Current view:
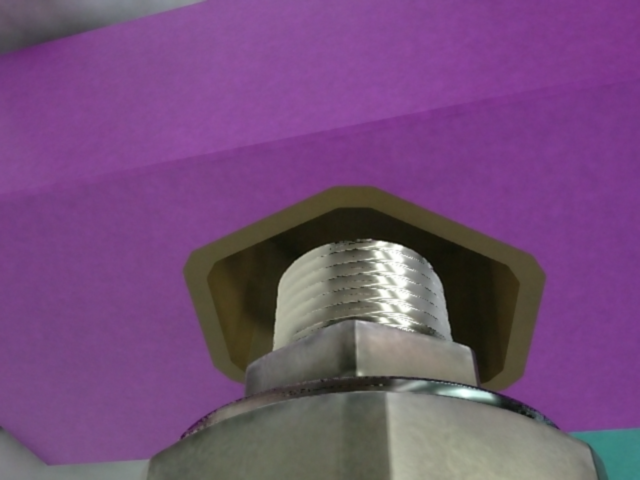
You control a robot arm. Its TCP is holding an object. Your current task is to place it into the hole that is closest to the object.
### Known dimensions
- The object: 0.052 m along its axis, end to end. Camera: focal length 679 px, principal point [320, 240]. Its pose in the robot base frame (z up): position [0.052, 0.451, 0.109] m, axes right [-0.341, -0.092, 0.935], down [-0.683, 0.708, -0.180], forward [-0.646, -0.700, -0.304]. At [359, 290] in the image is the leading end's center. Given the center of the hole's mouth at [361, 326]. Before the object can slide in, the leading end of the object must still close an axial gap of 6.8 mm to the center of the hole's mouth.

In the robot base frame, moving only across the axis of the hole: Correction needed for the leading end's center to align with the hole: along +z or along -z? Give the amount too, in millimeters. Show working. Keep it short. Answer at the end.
Move right ≈ 0.6 mm, along [-0.34, 0.00, 0.94]
Move to the far side ≈ 15.9 mm, along [-0.94, 0.00, -0.34]
z: 0.6 × 0.94 + 15.9 × -0.34 = -4.8 mm
Final answer: 4.8 mm -z

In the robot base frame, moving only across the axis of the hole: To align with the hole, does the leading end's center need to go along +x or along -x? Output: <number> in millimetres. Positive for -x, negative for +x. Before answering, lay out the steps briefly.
Move right ≈ 0.6 mm, along [-0.34, 0.00, 0.94]
Move to the far side ≈ 15.9 mm, along [-0.94, 0.00, -0.34]
x: 0.6 × -0.34 + 15.9 × -0.94 = -15.2 mm
Final answer: 15.2

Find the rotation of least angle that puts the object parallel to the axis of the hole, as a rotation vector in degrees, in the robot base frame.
[-4, 0, -4]

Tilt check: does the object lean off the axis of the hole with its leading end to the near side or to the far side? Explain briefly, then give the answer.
Leading end at [359, 290]
20 mm back along its center line: [366, 445]
If it were straight, that would be at [349, 440]
The difference has a component of 4.3 px to the far side
At about 4.84 px/mm, that's 4.3 / 4.84 = 0.9 mm
Its back end leans asin(0.9 / 20) = 3° that way, so its leading end points to the near side
Final answer: near side

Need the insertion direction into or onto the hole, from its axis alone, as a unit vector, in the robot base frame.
[0.00, -1.00, 0.00]

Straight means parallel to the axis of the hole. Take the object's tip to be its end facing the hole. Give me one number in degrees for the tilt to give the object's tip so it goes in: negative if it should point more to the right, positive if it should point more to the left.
-5°

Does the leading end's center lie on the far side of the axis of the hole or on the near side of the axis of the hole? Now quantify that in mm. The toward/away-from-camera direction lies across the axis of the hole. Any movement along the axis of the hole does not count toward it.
15.9 mm to the near side

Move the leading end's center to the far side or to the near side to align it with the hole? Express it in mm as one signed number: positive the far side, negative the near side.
15.9
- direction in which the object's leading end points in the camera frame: [0.00, -0.74, 0.67]
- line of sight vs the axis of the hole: 52 degrees
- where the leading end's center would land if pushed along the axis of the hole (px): [362, 250]
